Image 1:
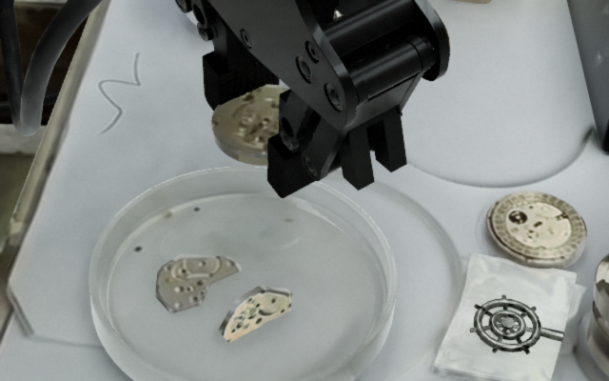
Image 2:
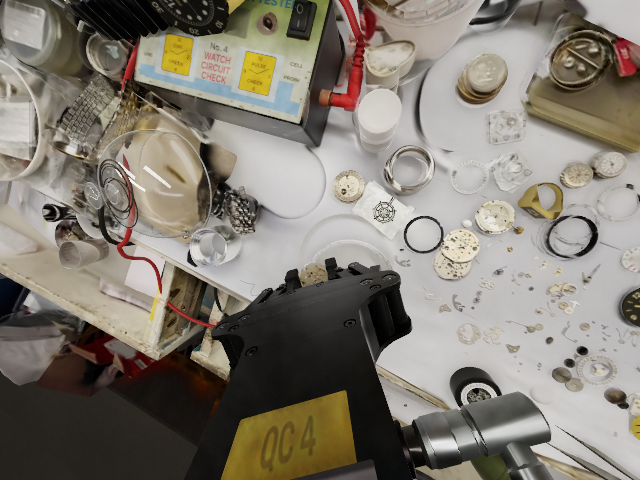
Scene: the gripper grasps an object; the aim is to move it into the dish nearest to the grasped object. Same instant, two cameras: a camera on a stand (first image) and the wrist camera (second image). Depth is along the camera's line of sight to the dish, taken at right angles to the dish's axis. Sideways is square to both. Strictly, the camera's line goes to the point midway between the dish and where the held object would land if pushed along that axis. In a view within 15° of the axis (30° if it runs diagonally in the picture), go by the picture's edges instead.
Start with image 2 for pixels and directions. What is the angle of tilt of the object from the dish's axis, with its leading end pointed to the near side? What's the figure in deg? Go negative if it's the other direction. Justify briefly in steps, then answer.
Leading end at [315, 279]
10 mm back along its center line: [312, 284]
If it were straight, that would be at [312, 283]
The difference has a component of 0.7 px to the far side
At about 1.36 px/mm, that's 0.7 / 1.36 = 0.5 mm
Its rear end leans asin(0.5 / 10) = 3° that way, so its leading end points to the near side
So: +3
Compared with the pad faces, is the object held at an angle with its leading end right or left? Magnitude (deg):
Can't tell exactly from this view: probably between 37° left and 20° right. A closer look or another angle would help.
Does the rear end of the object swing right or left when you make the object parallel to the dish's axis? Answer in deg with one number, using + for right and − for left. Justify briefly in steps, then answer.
Leading end at [315, 279]
10 mm back along its center line: [312, 284]
If it were straight, that would be at [312, 283]
The difference has a component of 0.8 px right
At about 1.43 px/mm, that's 0.8 / 1.43 = 0.6 mm
Its rear end leans asin(0.6 / 10) = 3° that way, so its leading end points left
So: -3
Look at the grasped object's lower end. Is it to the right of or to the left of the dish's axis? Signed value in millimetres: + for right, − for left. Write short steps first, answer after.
Leading end at [315, 279], dish at [348, 286]
Gap along the axis ≈ 24.9 mm
Pushed straight in, it lands at [322, 271]
Its miss has a component of 30.5 px left
Scale that way ≈ 1.21 px/mm
Offset = 30.5 / 1.21 = 25.2 mm
So: -25.2
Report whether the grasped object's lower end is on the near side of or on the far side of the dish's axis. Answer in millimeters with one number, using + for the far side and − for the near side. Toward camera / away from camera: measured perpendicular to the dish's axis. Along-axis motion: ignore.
-0.4
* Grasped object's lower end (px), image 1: [265, 127]
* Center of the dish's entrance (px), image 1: [244, 268]
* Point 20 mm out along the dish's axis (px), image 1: [245, 211]
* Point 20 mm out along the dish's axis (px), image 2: [346, 294]
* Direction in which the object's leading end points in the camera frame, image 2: [0.18, -0.18, 0.97]
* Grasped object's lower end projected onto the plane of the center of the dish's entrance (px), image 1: [262, 199]
